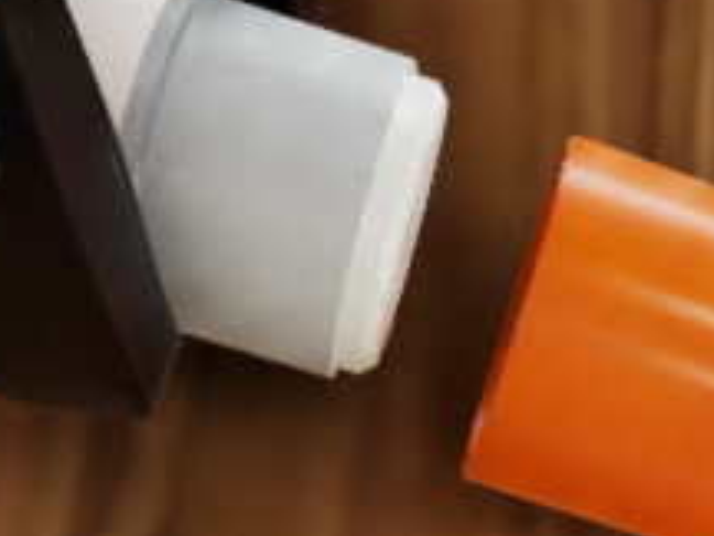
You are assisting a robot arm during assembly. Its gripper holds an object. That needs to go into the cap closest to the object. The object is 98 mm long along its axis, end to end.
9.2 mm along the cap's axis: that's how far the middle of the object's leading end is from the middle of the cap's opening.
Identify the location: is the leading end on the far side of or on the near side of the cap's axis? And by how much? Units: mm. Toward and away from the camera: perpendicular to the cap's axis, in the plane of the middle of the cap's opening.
Can't tell exactly from this view: probably between 19.0 mm to the near side and 9.0 mm to the far side. A closer look or another angle would help.
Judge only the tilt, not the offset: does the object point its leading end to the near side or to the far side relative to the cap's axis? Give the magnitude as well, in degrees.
0.4° to the near side
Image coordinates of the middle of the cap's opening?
(514, 311)
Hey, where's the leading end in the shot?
(413, 236)
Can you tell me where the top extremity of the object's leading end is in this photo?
(453, 87)
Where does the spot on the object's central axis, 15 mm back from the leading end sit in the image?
(223, 176)
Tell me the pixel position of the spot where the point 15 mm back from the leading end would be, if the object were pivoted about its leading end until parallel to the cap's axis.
(224, 171)
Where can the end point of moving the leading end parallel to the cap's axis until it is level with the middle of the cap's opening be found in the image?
(525, 275)
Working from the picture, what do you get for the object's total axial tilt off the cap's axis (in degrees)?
1.5
